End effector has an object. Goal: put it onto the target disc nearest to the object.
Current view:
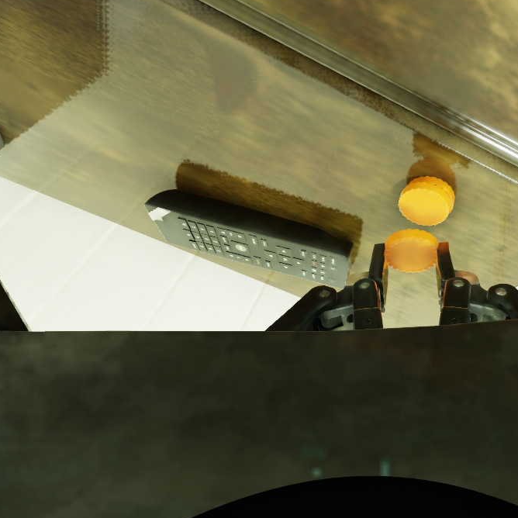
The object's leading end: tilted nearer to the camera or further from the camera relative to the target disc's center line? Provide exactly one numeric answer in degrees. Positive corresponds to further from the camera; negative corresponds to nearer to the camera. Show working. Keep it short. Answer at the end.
If it were straight, the object would be seen about 53° from end-on
It's seen about 50° from end-on
Its rear end leans 53 - 50 = 3° nearer to the camera, so its leading end points further from the camera
So: 3
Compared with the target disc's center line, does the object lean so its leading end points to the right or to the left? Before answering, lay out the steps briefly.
Leading end at (411, 247)
10 mm back along its center line: (411, 260)
If it were straight, that would be at (407, 260)
The difference has a component of 3.7 px to the right
At about 1.79 px/mm, that's 3.7 / 1.79 = 2.1 mm
Its rear end leans asin(2.1 / 10) = 12° that way, so its leading end points to the left
So: Left
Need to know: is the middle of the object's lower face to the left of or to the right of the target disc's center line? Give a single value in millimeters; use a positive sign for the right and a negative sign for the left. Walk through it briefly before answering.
Leading end at (411, 247), target disc at (423, 208)
Gap along the axis ≈ 30.6 mm
Pushed straight on, it lands at (422, 209)
Its miss has a component of 0.8 px to the left
Scale that way ≈ 1.61 px/mm
Offset = 0.8 / 1.61 = 0.5 mm
So: -0.5
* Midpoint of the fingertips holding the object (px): (411, 256)
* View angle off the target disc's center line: 46°
